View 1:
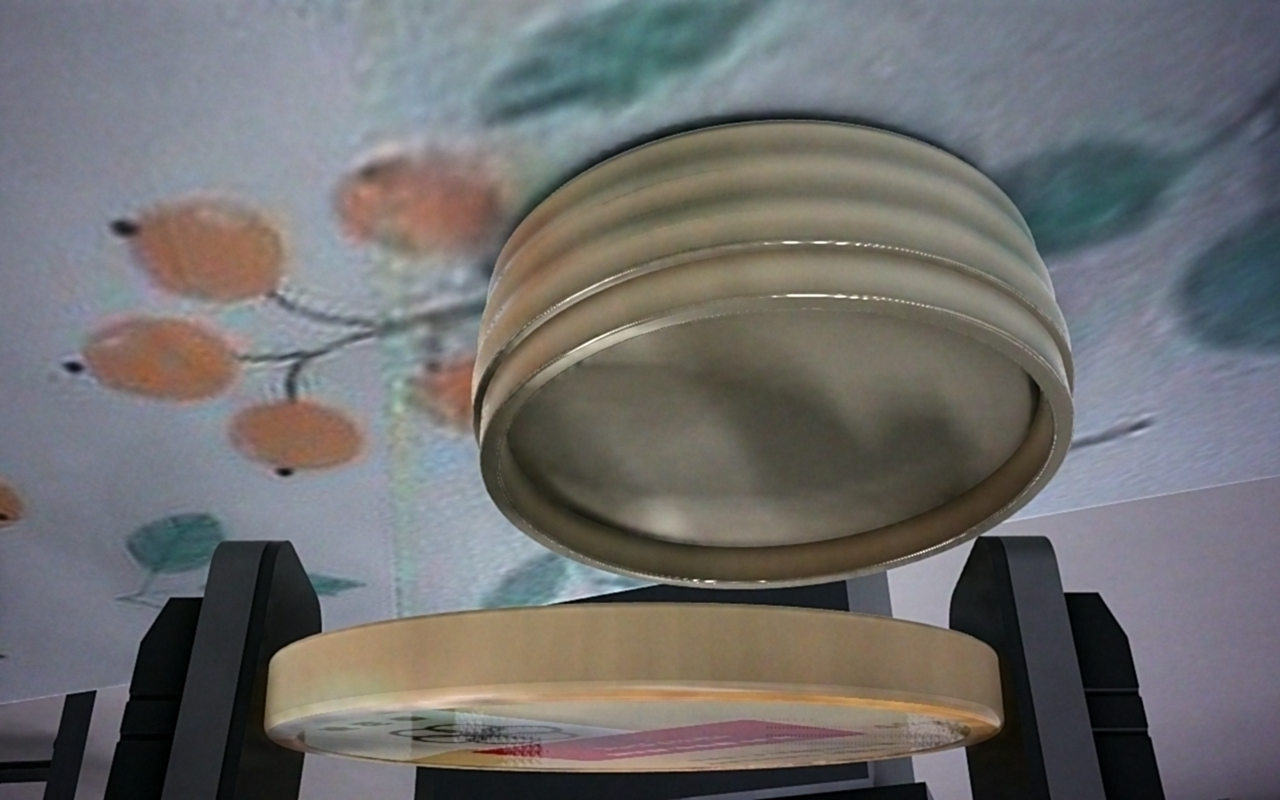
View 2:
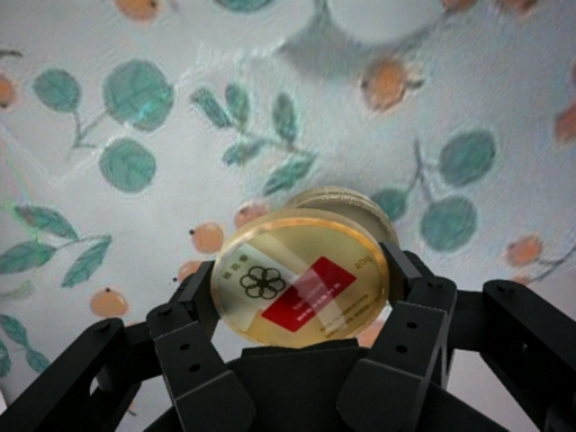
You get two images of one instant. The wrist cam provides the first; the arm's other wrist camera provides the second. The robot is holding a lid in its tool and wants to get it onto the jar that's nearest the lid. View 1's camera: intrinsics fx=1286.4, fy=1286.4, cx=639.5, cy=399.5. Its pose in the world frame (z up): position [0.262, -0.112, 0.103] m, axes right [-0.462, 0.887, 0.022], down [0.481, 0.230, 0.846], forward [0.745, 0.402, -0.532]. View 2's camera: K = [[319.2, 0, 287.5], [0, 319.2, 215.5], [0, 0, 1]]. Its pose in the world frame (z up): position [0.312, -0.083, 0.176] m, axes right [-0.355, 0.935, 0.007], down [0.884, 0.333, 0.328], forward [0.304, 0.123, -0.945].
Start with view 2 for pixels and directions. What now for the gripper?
Tilt the lid's tail end 12° toward the camera, pivoting on its leading end. Shift the lid 16.9 mm right and 8.7 mm away from the camera. Then push it straight on.
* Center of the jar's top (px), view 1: [772, 470]
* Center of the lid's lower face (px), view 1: [634, 672]
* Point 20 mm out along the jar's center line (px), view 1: [786, 624]
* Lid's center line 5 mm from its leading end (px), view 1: [634, 720]
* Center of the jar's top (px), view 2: [332, 263]
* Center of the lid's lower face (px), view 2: [299, 282]
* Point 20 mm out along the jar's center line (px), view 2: [338, 283]
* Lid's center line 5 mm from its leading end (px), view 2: [300, 290]
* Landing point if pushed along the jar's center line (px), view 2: [297, 254]
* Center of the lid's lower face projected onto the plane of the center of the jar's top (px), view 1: [629, 443]
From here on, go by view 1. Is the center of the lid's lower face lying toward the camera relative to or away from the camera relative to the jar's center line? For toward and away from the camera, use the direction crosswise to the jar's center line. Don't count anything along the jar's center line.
Toward
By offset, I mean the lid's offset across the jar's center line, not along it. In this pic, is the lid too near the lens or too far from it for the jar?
Too near
